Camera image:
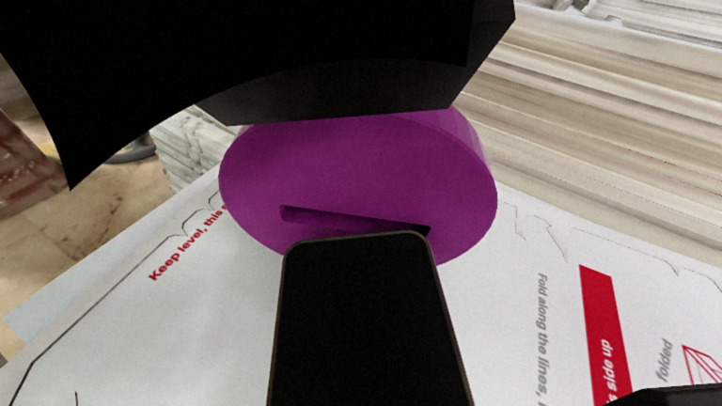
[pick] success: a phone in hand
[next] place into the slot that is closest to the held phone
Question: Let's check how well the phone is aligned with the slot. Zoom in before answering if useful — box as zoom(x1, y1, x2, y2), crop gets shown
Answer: zoom(190, 106, 490, 406)
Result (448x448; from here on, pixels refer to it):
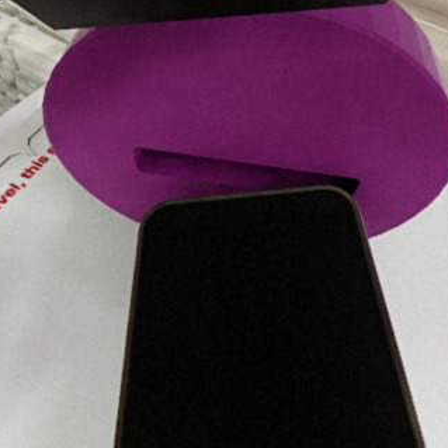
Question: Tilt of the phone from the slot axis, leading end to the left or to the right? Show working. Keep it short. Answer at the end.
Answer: Leading end at [247, 196]
50 mm back along its center line: [259, 338]
If it were straight, that would be at [231, 338]
The difference has a component of 27.2 px to the right
At about 3.28 px/mm, that's 27.2 / 3.28 = 8.3 mm
Its tail end leans asin(8.3 / 50) = 10° that way, so its leading end points to the left
=> Left
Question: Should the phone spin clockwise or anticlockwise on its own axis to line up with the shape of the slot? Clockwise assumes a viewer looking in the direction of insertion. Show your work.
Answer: Across its leading end, its midline runs from [160, 204] to [334, 188]
Matched to the slot, that would run from [158, 196] to [331, 196]
So it's rolled about 10° anticlockwise
=> Clockwise
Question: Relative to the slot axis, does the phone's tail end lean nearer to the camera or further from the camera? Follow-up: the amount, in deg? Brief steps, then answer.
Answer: If it were straight, the phone would be seen about 60° from end-on
It's seen about 59° from end-on
Its tail end leans 60 - 59 = 1° nearer to the camera, so its leading end points further from the camera
=> 1° nearer
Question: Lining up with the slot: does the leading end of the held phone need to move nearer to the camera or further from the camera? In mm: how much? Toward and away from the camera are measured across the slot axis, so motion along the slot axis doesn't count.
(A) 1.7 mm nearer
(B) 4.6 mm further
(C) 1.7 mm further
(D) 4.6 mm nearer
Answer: D
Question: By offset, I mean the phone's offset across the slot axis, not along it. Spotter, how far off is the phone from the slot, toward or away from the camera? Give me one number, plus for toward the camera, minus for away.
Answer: -4.6 mm
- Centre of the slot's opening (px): [246, 175]
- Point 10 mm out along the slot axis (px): [243, 198]
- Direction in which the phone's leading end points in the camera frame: [-0.08, -0.78, 0.62]
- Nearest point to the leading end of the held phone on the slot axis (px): [244, 189]
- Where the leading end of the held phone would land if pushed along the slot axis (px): [249, 182]
